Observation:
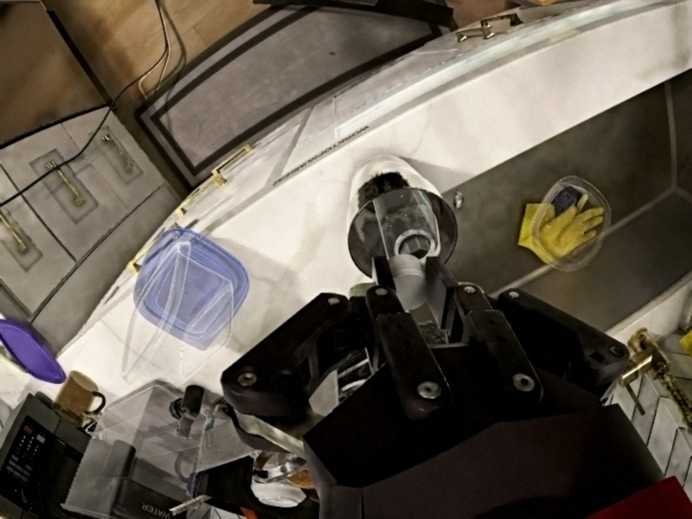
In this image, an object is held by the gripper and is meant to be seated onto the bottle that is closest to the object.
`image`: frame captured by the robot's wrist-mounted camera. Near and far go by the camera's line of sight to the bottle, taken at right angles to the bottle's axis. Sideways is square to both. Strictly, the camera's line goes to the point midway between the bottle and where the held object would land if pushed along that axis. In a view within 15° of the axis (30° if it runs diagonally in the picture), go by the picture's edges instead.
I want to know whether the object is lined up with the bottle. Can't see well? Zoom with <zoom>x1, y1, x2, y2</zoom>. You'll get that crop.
<zoom>330, 210, 440, 320</zoom>
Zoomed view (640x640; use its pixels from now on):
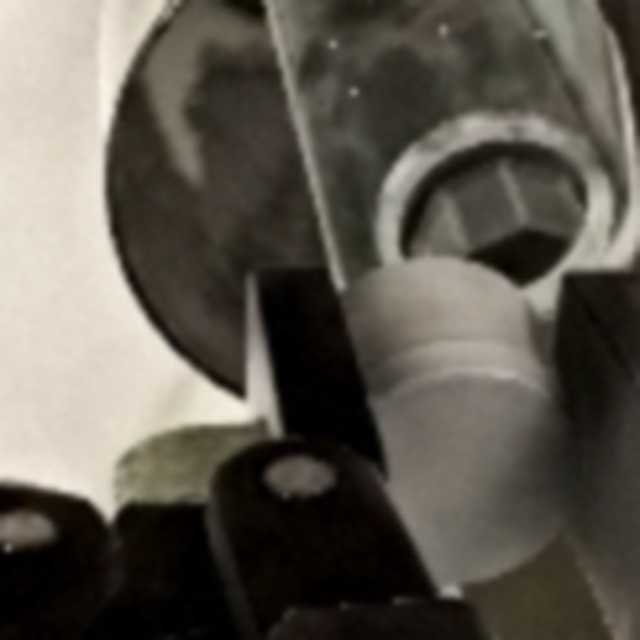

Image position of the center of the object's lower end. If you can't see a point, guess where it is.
(421, 361)

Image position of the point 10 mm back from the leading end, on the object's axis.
(439, 425)

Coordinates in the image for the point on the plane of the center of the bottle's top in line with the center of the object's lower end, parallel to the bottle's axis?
(411, 326)

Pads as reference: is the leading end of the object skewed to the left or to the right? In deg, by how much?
0°

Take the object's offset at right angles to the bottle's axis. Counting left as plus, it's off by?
11.1 mm

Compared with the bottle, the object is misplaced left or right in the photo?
Left
